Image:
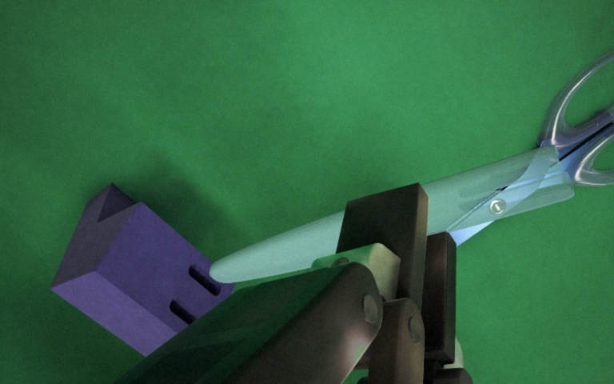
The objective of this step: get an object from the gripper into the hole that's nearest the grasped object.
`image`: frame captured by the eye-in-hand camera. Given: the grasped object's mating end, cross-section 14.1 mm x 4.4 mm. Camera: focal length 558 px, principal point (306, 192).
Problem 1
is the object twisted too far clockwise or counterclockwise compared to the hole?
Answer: counterclockwise

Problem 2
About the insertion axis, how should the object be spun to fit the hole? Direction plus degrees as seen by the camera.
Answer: CW 3.2°

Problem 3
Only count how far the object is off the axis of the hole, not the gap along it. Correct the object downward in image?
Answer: Yes

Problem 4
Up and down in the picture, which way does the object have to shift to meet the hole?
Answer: Down

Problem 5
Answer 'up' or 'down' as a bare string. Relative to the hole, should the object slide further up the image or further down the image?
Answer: down

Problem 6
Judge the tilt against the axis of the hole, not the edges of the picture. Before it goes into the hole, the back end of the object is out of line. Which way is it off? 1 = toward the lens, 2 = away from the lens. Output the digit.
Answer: 2

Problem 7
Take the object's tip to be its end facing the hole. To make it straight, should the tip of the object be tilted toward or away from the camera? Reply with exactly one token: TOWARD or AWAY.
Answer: AWAY
